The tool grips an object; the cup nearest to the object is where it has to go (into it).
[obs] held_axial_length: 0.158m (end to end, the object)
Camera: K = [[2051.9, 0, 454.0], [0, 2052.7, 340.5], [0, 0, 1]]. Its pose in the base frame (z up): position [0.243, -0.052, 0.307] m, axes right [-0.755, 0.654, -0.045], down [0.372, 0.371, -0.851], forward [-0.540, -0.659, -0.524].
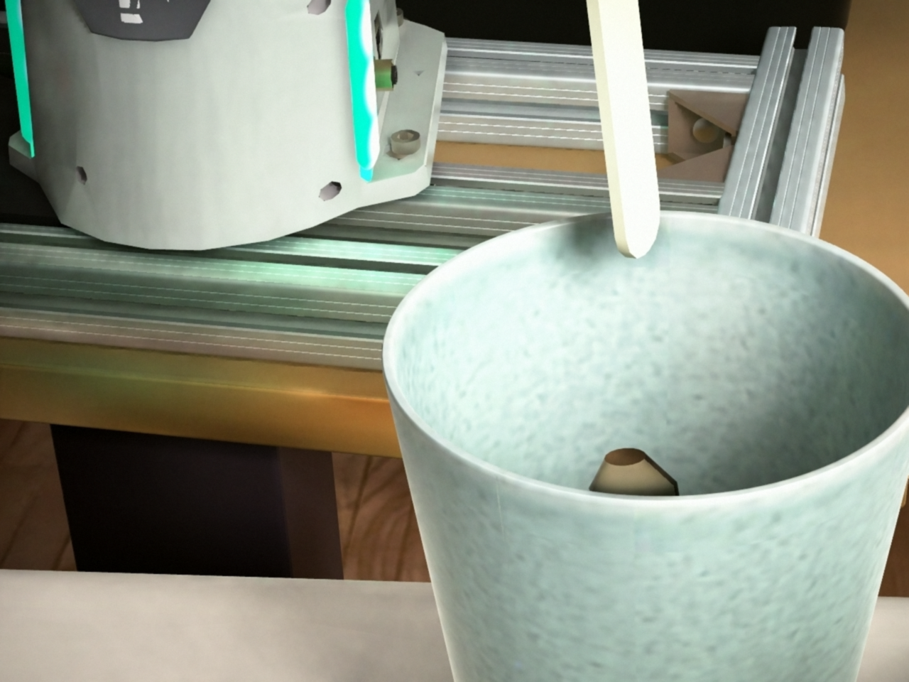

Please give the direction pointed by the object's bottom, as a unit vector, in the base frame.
[-0.03, 0.12, -0.99]
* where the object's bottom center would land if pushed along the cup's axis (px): [641, 260]

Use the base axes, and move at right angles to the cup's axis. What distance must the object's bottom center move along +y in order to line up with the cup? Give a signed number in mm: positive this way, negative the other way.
20.0

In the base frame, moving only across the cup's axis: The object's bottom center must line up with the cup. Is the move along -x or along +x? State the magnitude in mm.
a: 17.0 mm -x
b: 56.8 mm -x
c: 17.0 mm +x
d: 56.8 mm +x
c

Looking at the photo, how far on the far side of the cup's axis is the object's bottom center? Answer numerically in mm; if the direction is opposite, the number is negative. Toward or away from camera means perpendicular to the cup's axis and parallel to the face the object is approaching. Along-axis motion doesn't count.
26.1
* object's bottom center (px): [641, 252]
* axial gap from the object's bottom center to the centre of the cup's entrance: 1.7 mm

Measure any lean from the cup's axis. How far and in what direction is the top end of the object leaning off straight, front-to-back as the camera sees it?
3° away from the camera

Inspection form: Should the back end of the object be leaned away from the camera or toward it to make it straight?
The back end should be leaned 3° toward the camera.
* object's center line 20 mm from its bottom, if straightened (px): [641, 148]

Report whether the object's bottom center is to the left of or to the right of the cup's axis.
left
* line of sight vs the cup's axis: 58°
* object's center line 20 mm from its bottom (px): [629, 145]

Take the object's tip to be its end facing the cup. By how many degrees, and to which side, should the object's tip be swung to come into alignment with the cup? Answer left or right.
6 degrees, left

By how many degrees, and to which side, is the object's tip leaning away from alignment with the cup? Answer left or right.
6 degrees, right
